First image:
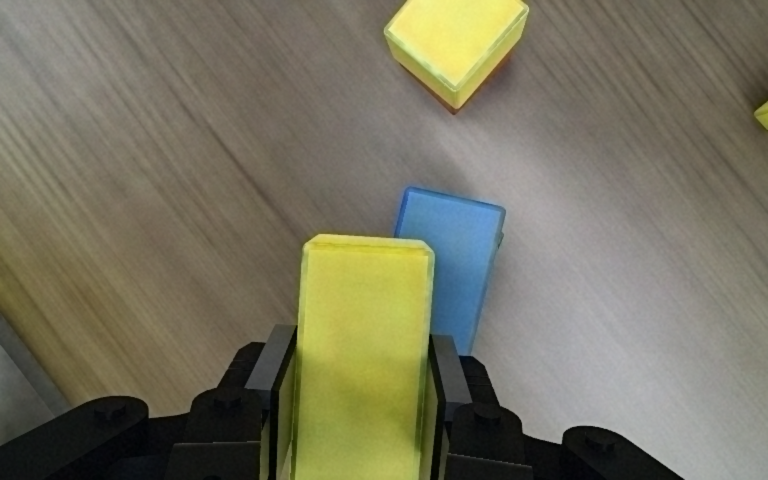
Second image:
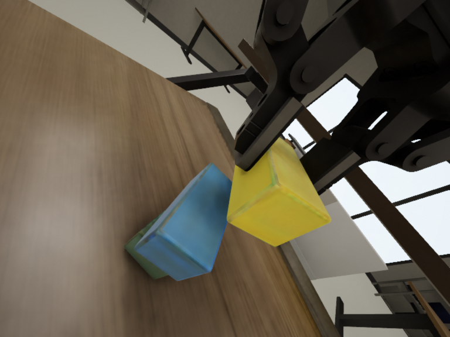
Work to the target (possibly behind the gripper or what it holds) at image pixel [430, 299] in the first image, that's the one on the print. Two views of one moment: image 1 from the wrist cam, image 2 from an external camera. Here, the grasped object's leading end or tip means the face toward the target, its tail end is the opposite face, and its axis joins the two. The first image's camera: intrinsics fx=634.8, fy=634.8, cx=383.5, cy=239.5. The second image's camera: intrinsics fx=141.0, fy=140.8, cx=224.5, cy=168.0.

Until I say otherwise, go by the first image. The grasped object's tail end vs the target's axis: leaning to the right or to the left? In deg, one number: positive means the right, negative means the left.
8

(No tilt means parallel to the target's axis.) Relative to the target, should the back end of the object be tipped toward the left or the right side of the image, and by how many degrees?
Toward the left side, 8 degrees

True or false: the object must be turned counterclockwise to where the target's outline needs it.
False

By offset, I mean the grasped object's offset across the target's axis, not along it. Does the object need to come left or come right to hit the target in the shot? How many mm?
Right, 16.9 mm

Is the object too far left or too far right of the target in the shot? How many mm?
Left, 16.9 mm

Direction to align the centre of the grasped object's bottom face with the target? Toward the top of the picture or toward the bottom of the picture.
Up

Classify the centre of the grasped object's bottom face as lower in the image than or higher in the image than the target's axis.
Lower

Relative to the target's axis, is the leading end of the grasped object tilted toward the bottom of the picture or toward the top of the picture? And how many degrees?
1° up

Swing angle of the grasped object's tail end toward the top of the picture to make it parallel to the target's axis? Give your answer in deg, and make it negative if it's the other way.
1

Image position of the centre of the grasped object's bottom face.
[363, 351]

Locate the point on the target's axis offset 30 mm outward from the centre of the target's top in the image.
[423, 316]

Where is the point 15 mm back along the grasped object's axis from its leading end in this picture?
[362, 366]

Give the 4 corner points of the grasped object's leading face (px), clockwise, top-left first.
[315, 232], [426, 240], [409, 467], [300, 460]

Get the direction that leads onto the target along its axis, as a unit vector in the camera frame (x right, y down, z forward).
[0.13, -0.04, 0.99]

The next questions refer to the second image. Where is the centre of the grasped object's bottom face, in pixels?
[251, 189]

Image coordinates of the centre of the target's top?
[212, 201]

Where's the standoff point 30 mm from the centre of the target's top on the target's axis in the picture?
[252, 174]

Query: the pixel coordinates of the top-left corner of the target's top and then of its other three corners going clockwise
[211, 160], [239, 188], [213, 274], [157, 230]

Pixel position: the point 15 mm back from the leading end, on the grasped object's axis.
[268, 174]

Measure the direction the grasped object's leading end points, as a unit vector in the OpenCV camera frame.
[-0.55, 0.63, 0.54]

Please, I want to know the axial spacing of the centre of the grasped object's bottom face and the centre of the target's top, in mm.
15.1

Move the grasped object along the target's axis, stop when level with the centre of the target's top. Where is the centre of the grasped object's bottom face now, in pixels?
[234, 199]

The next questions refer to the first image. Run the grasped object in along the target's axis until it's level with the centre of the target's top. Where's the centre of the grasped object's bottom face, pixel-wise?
[371, 340]

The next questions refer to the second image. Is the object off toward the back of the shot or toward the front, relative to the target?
Toward the back

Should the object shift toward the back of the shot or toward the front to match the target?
Toward the front

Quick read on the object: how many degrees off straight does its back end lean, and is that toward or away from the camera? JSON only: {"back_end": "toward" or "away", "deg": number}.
{"back_end": "toward", "deg": 4}

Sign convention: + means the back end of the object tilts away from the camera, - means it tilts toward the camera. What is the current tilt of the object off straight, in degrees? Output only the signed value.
-4
